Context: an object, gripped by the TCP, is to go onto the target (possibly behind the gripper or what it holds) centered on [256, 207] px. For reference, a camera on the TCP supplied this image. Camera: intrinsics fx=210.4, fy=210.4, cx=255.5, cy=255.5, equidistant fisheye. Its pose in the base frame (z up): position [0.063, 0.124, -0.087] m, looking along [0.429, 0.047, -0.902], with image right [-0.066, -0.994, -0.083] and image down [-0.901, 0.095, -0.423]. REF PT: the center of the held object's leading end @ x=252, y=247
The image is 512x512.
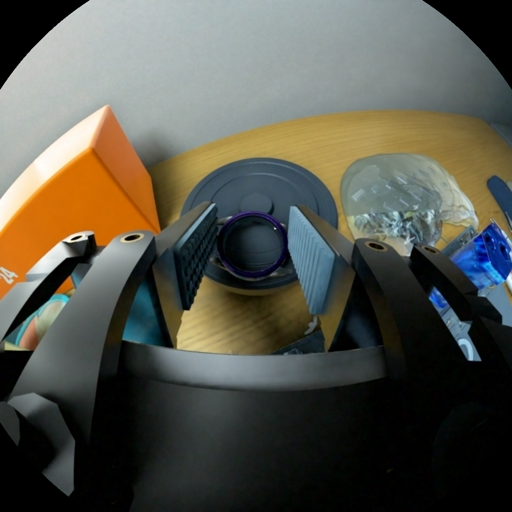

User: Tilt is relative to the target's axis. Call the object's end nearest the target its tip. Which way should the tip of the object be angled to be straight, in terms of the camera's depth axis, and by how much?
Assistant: Toward the camera, 10°
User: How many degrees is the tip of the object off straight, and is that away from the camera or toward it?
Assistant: 10°, away from the camera
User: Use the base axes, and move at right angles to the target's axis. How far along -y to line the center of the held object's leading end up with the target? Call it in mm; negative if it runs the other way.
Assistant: +3.8
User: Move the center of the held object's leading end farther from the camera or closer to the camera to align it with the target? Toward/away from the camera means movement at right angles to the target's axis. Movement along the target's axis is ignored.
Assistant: farther
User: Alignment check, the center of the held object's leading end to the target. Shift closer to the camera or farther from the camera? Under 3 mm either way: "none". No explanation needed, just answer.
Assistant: farther
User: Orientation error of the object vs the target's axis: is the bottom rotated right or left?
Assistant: left
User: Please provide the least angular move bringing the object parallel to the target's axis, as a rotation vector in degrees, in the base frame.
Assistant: [-6, 10, 0]
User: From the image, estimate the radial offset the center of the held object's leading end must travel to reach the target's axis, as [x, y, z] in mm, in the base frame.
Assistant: [34.1, -3.8, 0.0]
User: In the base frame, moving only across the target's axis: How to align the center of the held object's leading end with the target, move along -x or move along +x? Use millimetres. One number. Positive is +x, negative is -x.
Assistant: +34.1
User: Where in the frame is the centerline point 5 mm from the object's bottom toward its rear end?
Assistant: x=252, y=244
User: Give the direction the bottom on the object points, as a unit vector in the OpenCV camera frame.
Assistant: [-0.03, 0.27, 0.96]
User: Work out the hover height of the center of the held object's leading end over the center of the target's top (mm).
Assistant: 6.3 mm
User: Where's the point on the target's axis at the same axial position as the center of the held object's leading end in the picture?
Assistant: x=255, y=201
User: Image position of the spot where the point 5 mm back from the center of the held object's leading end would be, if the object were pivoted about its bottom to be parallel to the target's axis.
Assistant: x=251, y=243
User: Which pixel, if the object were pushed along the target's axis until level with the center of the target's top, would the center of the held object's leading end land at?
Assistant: x=253, y=252
